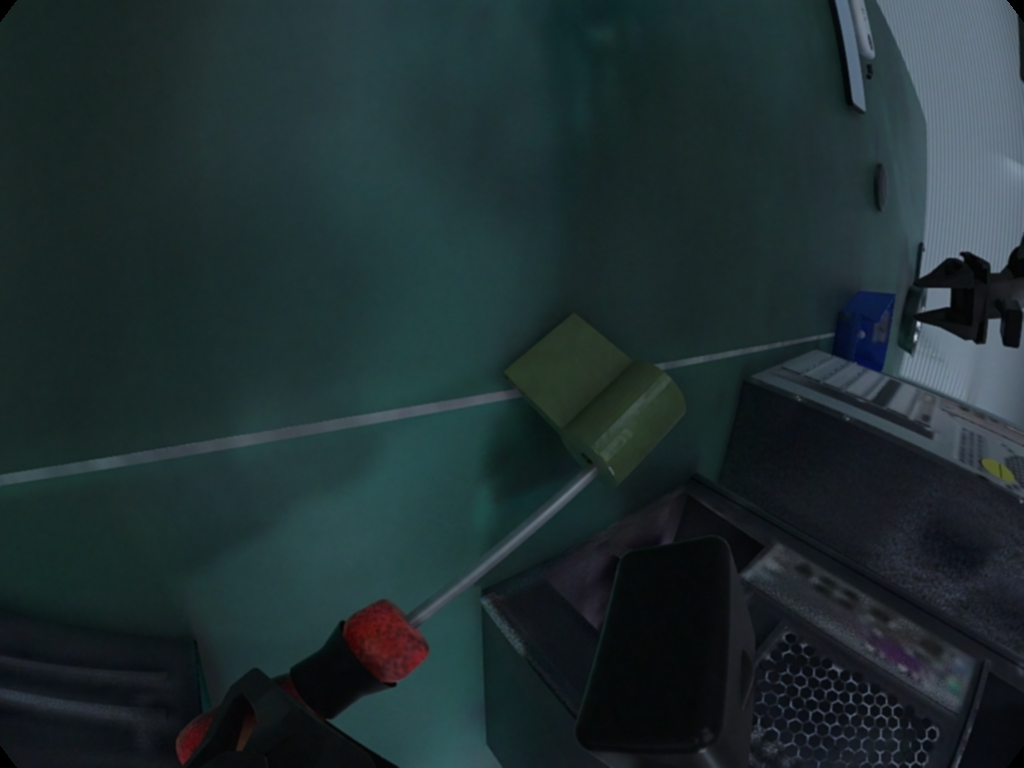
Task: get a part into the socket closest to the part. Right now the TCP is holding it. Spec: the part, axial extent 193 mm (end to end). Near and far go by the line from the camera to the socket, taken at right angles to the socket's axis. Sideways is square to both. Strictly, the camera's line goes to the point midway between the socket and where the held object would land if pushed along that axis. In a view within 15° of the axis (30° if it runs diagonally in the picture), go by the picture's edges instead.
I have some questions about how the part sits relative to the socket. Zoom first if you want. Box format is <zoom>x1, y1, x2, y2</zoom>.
<zoom>540, 430, 650, 540</zoom>
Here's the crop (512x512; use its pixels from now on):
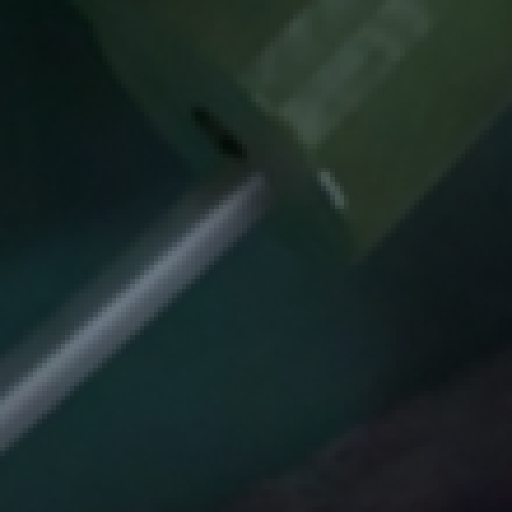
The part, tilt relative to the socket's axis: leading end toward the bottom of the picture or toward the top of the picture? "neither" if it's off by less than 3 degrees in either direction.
neither
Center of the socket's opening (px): (219, 135)
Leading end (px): (252, 179)
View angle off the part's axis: 65 degrees
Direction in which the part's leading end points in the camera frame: [0.74, -0.54, 0.40]
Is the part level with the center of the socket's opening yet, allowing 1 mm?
Yes
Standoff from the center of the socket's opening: 1.0 mm
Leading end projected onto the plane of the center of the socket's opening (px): (260, 171)
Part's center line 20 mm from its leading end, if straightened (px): (76, 347)
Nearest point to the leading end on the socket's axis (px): (211, 143)
